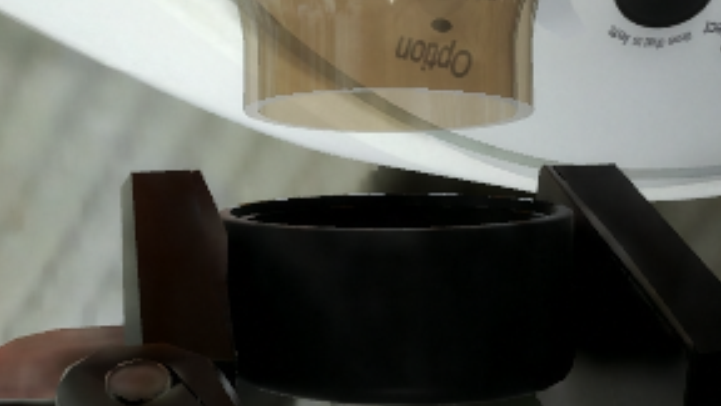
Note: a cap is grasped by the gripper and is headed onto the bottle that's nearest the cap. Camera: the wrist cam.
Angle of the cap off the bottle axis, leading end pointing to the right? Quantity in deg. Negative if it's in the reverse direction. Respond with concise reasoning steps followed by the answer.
Leading end at (391, 209)
10 mm back along its center line: (393, 327)
If it were straight, that would be at (390, 328)
The difference has a component of 3.5 px to the right
At about 12.02 px/mm, that's 3.5 / 12.02 = 0.3 mm
Its back end leans asin(0.3 / 10) = 2° that way, so its leading end points to the left
So: -2
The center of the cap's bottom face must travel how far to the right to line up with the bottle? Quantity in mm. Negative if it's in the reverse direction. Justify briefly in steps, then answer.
Leading end at (391, 209), bottle at (387, 113)
Gap along the axis ≈ 10.0 mm
Pushed straight on, it lands at (392, 93)
Its miss has a component of 5.0 px to the right
Scale that way ≈ 11.48 px/mm
Offset = 5.0 / 11.48 = 0.4 mm
So: -0.4
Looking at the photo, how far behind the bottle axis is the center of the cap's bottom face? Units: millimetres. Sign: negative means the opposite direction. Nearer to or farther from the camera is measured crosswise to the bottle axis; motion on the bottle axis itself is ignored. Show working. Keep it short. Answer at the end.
Leading end at (391, 209), bottle at (387, 113)
Gap along the axis ≈ 10.0 mm
Pushed straight on, it lands at (392, 93)
Its miss has a component of 19.9 px toward the viewer
Scale that way ≈ 1.82 px/mm
Offset = 19.9 / 1.82 = 10.9 mm
So: -10.9
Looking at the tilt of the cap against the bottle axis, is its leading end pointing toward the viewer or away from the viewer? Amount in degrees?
Toward, 12 degrees
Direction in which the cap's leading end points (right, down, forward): [-0.03, -1.00, -0.06]
